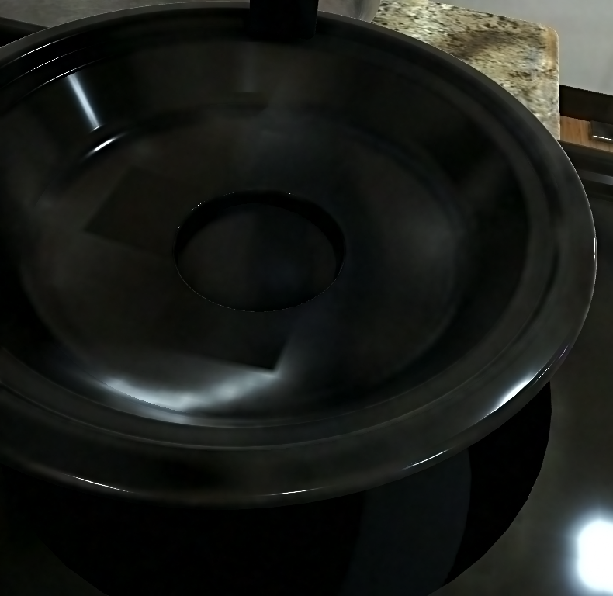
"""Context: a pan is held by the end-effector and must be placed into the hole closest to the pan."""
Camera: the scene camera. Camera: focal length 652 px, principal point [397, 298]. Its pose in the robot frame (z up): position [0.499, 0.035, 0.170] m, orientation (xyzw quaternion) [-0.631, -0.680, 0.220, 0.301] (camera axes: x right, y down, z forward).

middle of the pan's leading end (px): [261, 256]
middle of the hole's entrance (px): [291, 351]
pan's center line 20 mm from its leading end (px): [260, 205]
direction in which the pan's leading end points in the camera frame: [-0.15, 0.66, 0.73]
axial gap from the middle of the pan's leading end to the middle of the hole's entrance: 26.1 mm
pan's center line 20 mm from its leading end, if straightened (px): [260, 204]
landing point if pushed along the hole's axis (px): [262, 314]
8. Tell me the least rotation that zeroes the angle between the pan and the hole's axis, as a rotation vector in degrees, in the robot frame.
[1, -1, 0]
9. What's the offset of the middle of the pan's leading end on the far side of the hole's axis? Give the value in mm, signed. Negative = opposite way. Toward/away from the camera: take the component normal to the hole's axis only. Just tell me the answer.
15.8
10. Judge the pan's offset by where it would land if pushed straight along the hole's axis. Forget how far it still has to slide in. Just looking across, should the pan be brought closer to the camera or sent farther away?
closer
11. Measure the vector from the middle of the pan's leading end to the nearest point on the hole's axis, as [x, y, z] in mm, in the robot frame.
[14.2, 11.4, 0.0]
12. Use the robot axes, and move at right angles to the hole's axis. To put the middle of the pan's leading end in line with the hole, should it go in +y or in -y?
+y
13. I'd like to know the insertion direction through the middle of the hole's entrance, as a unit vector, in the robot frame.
[0.00, 0.00, -1.00]
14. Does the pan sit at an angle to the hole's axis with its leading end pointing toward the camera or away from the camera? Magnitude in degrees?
1° away
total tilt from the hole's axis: 1°
